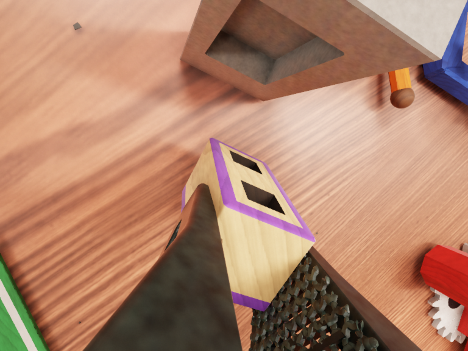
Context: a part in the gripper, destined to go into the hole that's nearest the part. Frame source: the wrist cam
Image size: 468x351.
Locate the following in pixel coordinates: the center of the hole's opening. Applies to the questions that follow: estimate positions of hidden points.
(258, 54)
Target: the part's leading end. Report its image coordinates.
(252, 176)
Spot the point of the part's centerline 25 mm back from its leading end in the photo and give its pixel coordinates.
(222, 228)
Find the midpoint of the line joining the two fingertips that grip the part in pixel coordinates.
(236, 212)
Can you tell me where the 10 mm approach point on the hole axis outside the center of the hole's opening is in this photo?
(248, 79)
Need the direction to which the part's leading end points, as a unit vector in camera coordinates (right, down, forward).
[0.47, -0.83, -0.30]
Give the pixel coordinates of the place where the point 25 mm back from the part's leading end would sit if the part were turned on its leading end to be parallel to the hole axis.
(227, 237)
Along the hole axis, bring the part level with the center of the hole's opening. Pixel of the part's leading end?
(297, 69)
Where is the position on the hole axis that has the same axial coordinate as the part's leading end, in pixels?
(214, 161)
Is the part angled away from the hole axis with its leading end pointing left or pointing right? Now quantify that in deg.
right, 7°
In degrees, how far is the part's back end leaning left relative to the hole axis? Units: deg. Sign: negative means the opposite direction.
7
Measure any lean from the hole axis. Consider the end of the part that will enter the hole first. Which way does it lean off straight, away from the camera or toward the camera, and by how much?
Toward the camera, 15°
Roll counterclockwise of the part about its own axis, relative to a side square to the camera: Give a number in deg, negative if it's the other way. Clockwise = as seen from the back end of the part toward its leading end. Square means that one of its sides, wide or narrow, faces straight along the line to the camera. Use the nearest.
-22
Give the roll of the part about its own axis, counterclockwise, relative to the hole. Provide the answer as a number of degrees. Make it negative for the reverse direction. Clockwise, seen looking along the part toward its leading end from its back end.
0
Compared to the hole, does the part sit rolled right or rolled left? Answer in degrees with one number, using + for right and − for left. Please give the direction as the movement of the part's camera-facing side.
0
